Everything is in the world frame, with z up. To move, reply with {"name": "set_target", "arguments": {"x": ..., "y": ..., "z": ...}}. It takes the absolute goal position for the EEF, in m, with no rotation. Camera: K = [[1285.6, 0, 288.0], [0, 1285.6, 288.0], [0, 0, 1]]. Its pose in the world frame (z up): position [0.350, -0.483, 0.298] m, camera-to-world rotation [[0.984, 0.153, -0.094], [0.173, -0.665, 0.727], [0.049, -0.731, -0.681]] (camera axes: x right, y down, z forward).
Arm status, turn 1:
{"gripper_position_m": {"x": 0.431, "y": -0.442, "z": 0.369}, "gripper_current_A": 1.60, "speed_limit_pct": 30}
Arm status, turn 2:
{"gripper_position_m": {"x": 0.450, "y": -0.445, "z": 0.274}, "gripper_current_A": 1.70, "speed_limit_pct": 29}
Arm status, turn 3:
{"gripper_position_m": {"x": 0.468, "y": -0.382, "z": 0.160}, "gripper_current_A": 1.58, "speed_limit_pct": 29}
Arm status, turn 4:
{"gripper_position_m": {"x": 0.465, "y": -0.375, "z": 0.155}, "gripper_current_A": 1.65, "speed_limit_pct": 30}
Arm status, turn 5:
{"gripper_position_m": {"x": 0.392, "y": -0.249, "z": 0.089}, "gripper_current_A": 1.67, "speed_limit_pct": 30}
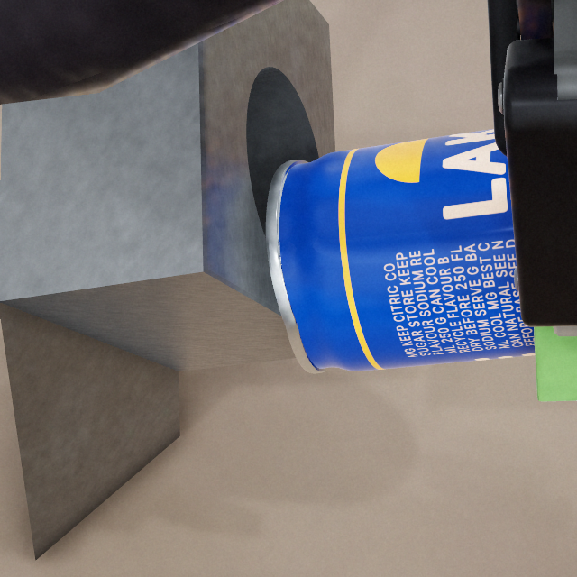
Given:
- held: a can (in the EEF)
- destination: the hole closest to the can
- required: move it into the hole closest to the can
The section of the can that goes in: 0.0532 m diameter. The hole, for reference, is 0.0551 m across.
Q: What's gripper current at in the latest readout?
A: 1.67 A

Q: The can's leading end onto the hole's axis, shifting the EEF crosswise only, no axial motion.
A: {"name": "set_target", "arguments": {"x": 0.388, "y": -0.226, "z": 0.100}}

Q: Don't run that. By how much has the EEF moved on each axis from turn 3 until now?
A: {"x": -0.076, "y": 0.133, "z": -0.071}
